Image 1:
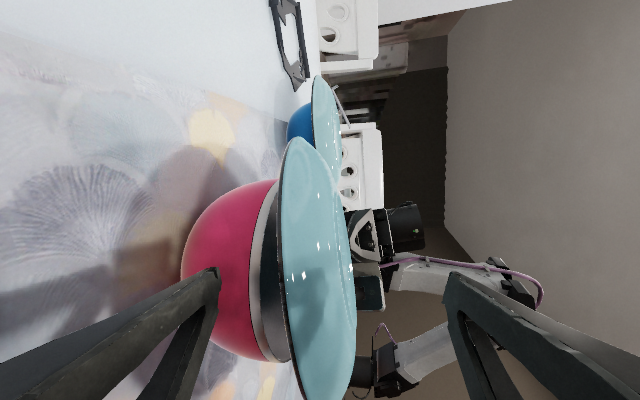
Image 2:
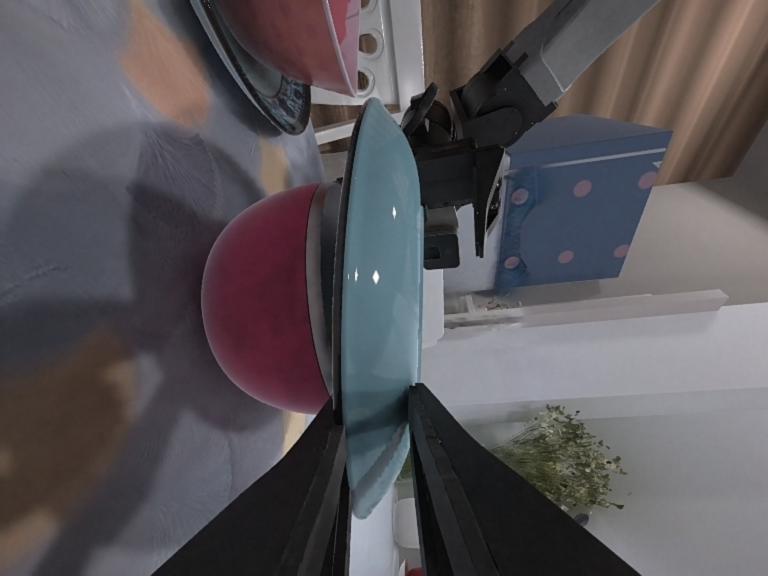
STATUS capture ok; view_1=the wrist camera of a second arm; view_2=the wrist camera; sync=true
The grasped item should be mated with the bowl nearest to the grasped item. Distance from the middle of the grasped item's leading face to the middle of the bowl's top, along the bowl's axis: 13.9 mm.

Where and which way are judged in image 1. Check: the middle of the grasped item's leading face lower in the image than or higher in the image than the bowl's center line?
Higher
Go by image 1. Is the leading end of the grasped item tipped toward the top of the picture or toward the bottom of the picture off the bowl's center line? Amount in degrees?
6.8° down
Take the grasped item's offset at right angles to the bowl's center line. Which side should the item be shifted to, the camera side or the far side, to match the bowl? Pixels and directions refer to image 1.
The camera side, 9.2 mm.
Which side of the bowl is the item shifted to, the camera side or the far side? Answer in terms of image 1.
The far side, 9.2 mm.
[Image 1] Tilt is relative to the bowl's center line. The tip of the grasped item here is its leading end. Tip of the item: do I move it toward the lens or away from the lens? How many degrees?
Away from the lens, 1.8°
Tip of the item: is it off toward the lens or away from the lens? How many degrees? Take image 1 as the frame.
Toward the lens, 1.8°
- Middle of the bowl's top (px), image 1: (297, 261)
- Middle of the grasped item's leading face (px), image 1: (319, 258)
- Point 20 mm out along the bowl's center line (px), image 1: (324, 262)
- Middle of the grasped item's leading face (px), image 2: (379, 301)
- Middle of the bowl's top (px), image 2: (356, 295)
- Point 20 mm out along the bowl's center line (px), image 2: (391, 291)
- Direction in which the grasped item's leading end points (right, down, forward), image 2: [-0.99, -0.02, 0.11]
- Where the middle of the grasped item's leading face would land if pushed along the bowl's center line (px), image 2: (354, 304)
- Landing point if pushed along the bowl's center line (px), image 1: (301, 258)
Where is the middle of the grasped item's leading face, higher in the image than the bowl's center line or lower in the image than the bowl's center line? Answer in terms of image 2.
Lower
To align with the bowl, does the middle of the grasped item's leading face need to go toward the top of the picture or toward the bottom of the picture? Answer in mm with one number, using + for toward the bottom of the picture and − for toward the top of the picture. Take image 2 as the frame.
-4.7
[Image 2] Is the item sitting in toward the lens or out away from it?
in
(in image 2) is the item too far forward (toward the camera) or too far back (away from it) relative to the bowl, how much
too far forward, 8.3 mm
